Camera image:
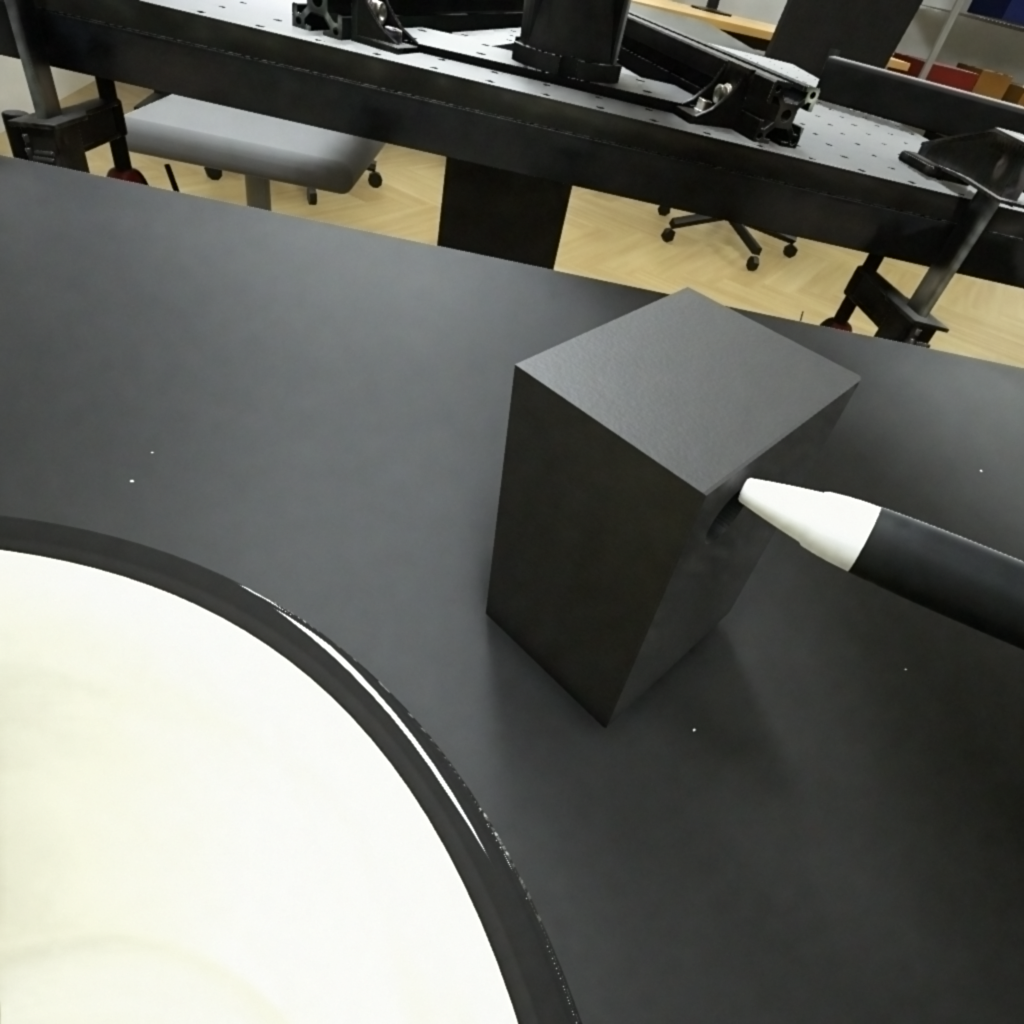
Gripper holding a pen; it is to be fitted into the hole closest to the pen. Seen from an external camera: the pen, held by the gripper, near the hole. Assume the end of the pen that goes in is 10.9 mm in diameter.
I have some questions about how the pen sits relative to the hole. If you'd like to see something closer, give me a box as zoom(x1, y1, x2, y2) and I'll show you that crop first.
zoom(624, 320, 1024, 720)
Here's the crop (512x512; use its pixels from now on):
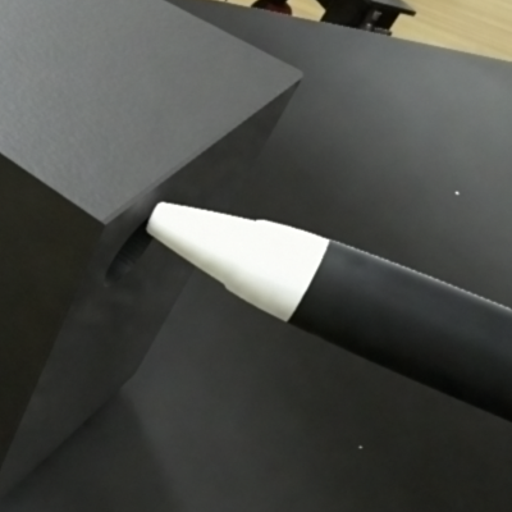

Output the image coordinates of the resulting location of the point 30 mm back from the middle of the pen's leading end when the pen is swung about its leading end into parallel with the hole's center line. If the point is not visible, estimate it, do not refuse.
(391, 373)

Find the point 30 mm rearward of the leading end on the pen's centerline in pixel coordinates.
(418, 327)

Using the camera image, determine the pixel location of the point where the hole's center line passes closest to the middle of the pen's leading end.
(141, 255)

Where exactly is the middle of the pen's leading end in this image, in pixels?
(152, 216)

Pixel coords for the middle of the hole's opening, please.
(133, 249)

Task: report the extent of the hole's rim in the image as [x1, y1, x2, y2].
[103, 211, 162, 286]

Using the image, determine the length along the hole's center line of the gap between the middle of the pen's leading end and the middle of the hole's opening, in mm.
1.4 mm

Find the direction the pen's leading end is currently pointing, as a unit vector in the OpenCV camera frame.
[-0.83, -0.41, 0.38]

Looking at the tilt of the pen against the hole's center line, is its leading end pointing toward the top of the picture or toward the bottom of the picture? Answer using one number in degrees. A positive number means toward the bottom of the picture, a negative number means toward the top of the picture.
11

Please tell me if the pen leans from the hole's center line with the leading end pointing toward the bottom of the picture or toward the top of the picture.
down

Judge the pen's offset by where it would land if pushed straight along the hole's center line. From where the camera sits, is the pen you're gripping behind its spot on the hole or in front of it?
In front

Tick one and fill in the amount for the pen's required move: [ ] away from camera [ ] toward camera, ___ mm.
Away from camera, 8.2 mm

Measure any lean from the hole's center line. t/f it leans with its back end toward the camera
false

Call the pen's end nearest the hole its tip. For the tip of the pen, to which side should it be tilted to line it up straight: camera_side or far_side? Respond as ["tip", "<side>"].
["tip", "far_side"]

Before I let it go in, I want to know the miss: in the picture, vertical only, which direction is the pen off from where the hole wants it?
Up

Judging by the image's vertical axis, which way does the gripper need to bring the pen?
Down
